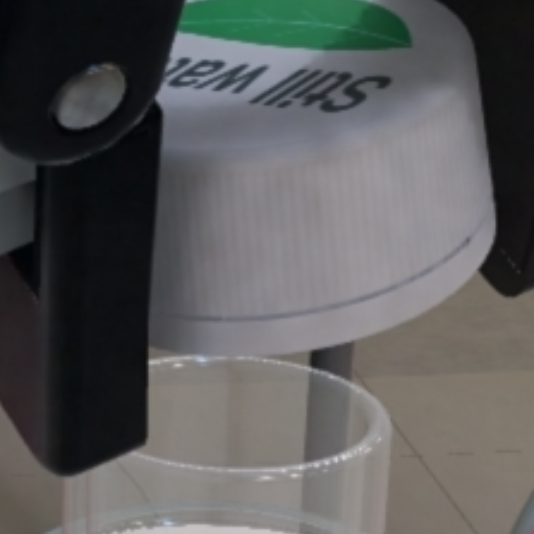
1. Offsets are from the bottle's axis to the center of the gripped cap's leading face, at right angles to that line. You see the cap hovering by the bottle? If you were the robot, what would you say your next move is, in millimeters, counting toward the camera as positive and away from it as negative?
+1.3 mm
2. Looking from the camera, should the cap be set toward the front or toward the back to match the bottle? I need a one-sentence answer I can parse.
It should be set toward the front.
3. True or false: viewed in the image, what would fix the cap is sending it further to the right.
False
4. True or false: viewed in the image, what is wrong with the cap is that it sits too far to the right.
True
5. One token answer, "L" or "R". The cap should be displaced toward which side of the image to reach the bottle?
L
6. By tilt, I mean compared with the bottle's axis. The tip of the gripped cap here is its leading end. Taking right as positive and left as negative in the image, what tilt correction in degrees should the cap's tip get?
-9.7°
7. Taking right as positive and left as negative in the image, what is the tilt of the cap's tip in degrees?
9.7°
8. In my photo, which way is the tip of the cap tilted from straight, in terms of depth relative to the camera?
Away from the camera
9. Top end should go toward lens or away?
away
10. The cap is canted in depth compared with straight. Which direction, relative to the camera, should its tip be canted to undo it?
Toward the camera
